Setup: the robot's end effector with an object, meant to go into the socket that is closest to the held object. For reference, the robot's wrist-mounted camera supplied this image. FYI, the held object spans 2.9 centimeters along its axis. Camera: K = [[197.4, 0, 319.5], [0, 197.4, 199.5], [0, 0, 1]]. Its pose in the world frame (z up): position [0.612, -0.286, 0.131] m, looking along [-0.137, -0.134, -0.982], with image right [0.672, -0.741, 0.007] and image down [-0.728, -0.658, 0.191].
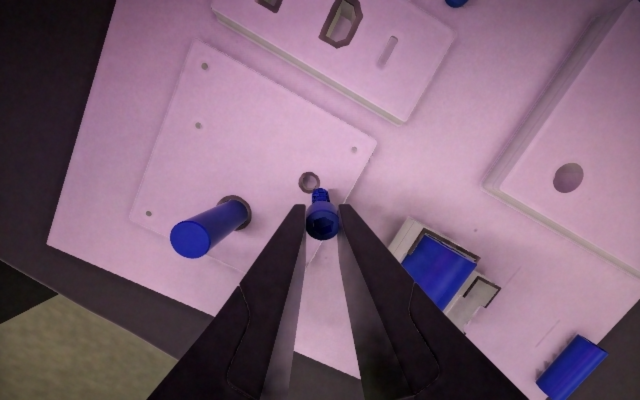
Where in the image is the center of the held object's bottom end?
(320, 195)
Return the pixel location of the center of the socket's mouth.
(309, 182)
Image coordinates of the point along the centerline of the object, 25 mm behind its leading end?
(321, 221)
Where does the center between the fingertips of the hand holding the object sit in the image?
(318, 213)
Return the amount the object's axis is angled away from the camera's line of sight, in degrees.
23 degrees
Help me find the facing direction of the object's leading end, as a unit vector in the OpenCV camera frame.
[-0.02, -0.41, 0.91]
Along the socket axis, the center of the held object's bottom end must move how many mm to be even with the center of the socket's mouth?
Hard to tell when looking along the axis: probably 11 to 24 mm. A look from the side would settle it.
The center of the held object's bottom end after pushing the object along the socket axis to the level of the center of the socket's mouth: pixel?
(319, 189)
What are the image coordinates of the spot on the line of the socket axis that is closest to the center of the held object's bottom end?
(307, 187)
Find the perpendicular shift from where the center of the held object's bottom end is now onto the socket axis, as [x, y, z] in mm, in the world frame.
[-1.3, 7.2, 0.0]
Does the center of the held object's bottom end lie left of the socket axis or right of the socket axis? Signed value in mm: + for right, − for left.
6
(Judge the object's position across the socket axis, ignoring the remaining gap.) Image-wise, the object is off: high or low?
Low
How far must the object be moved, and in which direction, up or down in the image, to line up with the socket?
4 mm up
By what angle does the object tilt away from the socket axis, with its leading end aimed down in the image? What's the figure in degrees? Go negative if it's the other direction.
-13
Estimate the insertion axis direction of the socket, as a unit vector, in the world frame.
[0.00, 0.00, -1.00]
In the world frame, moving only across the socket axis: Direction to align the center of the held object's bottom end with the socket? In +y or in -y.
+y
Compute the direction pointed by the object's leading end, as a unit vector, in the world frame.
[0.16, 0.16, -0.97]
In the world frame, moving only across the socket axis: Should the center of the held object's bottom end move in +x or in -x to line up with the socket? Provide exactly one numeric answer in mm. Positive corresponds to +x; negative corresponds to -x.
-1
